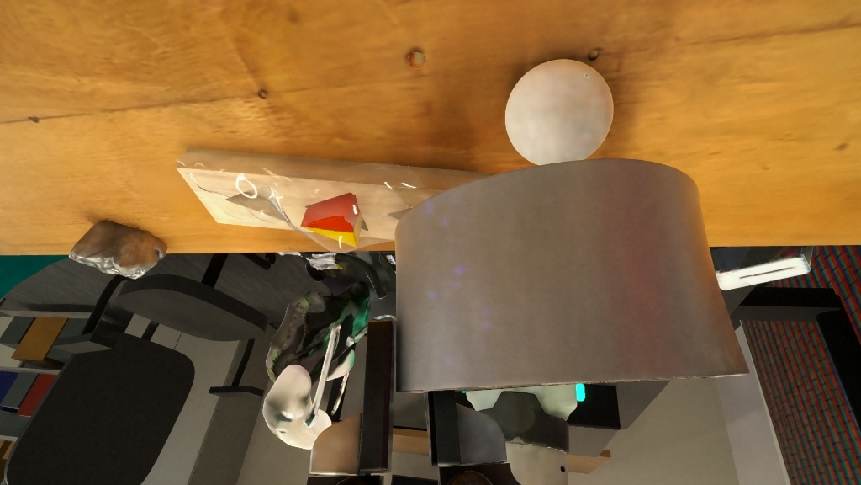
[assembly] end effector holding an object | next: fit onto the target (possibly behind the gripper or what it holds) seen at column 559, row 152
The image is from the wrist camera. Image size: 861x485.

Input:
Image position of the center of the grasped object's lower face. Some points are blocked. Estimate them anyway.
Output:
(535, 230)
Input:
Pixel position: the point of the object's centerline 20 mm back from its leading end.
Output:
(544, 290)
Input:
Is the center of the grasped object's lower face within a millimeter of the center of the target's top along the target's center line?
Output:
No
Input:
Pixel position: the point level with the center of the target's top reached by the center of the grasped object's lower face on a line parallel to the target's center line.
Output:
(534, 154)
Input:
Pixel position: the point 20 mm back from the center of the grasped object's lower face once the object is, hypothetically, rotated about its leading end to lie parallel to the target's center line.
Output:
(536, 284)
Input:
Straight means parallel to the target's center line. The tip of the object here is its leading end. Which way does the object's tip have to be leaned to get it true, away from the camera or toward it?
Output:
Away
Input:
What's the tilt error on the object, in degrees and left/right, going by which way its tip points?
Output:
6° left
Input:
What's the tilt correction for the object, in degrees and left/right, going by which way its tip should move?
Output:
6° right
